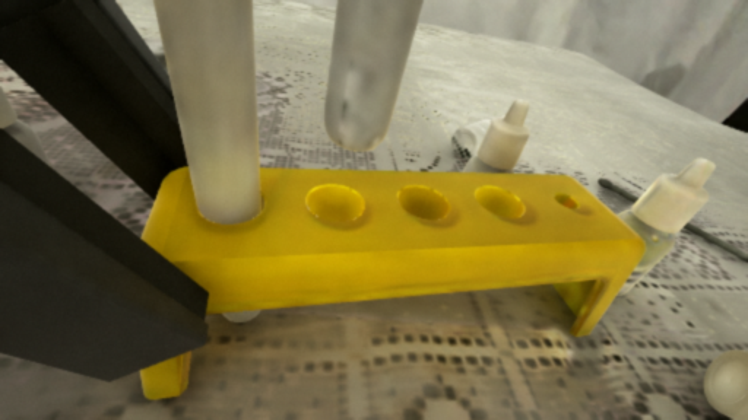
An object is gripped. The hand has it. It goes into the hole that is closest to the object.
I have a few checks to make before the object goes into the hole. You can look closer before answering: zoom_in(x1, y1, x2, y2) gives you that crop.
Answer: zoom_in(160, 10, 500, 350)
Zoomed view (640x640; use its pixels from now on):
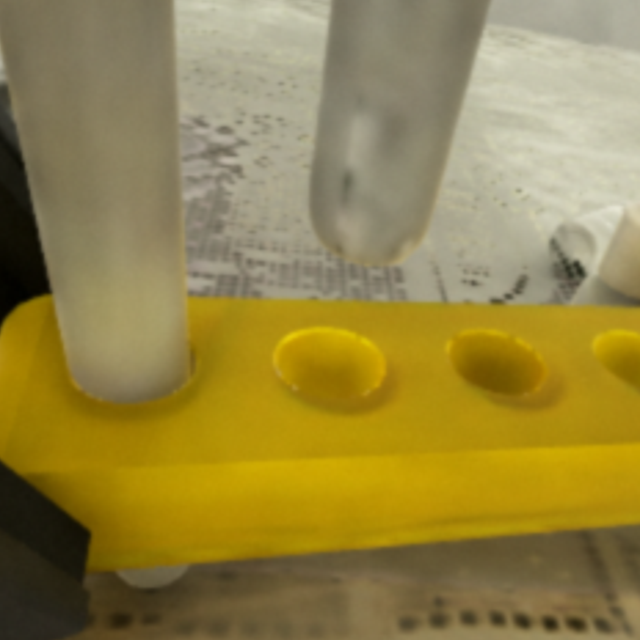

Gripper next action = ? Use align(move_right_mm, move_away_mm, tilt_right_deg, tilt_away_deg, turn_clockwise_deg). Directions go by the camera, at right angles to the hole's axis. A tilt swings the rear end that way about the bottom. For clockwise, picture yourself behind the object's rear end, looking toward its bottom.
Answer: align(-2.1, -0.1, -2, -1, 0)
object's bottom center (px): (363,246)
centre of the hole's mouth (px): (330,360)
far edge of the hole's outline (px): (335,330)
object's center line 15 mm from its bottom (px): (385,133)
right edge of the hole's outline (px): (383,368)
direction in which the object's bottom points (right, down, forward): [-0.21, 0.76, 0.61]
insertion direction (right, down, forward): [-0.18, 0.76, 0.62]
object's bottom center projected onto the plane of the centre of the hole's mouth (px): (344,362)
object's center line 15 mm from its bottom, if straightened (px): (380,133)
